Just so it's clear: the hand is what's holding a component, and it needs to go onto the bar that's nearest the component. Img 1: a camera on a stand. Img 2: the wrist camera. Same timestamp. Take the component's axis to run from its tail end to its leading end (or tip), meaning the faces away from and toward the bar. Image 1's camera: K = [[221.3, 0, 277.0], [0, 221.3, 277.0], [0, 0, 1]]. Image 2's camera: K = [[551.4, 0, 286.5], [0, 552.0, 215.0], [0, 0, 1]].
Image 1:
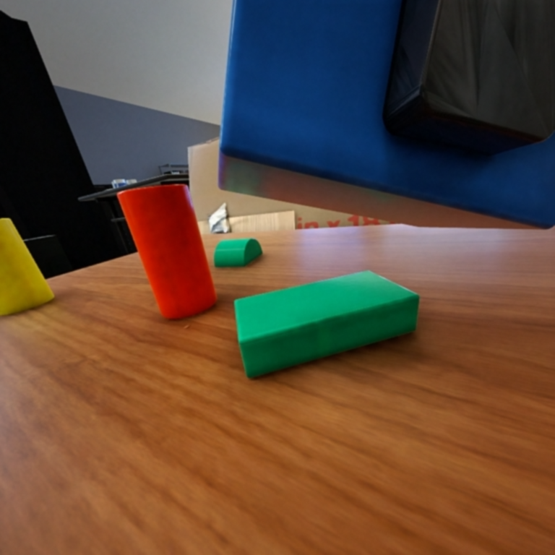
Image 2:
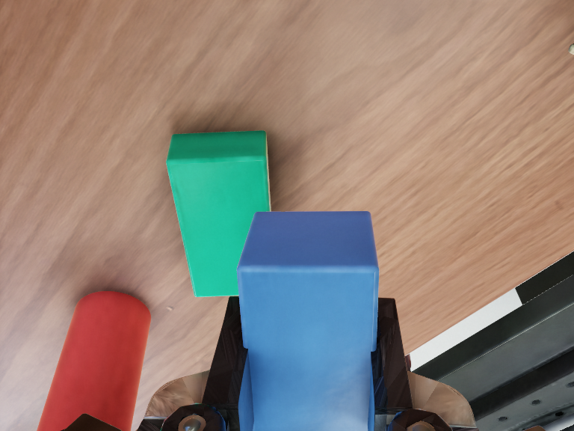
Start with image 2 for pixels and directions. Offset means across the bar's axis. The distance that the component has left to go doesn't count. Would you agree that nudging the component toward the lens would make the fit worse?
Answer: Yes
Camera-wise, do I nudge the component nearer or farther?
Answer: farther
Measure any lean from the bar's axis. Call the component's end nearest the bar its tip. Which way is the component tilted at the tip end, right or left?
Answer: Right
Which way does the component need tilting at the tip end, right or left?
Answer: Left
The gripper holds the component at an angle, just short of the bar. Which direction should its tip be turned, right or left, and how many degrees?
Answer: Left, 6 degrees
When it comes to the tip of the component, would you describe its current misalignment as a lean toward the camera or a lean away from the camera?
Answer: Away
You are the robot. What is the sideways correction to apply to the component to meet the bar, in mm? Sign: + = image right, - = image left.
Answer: -25.7 mm
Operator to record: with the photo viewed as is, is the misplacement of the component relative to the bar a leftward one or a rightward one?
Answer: Rightward
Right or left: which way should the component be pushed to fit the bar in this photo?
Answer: It should be pushed to the left.
